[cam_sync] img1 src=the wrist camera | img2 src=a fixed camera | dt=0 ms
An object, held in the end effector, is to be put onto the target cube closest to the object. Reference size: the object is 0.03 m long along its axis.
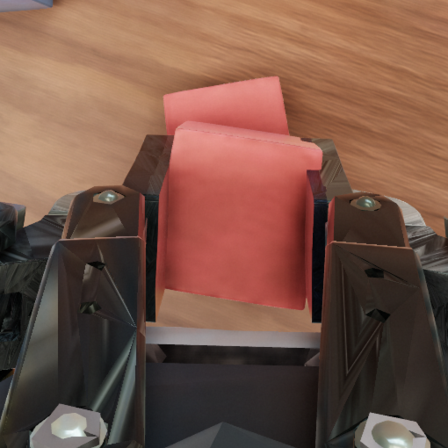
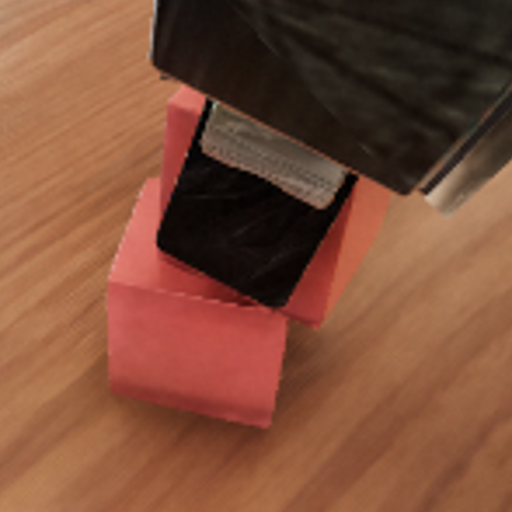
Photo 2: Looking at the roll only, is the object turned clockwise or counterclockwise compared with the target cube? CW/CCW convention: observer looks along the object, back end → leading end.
Clockwise
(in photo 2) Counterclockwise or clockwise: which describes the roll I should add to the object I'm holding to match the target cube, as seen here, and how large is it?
Counterclockwise, 18°.
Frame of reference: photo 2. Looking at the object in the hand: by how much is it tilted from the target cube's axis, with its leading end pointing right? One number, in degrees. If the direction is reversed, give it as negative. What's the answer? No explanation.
-2
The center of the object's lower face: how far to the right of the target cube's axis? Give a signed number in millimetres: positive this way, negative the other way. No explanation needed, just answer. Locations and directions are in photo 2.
9.8
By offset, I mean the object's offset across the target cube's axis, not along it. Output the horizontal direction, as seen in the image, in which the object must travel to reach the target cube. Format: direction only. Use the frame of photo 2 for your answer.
left
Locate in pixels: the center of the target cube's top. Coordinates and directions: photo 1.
(229, 148)
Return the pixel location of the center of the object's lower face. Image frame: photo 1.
(238, 193)
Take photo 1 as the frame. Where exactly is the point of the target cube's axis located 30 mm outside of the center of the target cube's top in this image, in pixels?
(225, 160)
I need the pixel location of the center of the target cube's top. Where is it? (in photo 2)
(212, 238)
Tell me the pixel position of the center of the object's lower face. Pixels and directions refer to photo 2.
(271, 243)
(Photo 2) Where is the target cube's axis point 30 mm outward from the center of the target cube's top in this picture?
(229, 84)
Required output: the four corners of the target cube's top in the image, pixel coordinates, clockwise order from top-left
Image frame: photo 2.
(146, 174), (308, 201), (291, 315), (104, 279)
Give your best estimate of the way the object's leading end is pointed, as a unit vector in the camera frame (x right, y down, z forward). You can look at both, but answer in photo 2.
[-0.05, 0.77, 0.64]
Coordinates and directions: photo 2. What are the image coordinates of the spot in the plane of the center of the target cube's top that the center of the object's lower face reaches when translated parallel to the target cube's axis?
(270, 246)
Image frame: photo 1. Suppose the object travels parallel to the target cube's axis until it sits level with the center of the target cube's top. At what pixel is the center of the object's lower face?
(238, 192)
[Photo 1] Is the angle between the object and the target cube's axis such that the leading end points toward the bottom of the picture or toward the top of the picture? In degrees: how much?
Up, 2°
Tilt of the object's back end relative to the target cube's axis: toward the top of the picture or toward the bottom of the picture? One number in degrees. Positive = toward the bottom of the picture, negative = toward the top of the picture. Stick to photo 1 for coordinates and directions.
2
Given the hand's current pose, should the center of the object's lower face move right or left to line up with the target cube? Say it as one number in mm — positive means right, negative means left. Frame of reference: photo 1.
-2.1
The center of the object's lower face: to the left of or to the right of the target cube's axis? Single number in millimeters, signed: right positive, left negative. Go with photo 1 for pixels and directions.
2.1
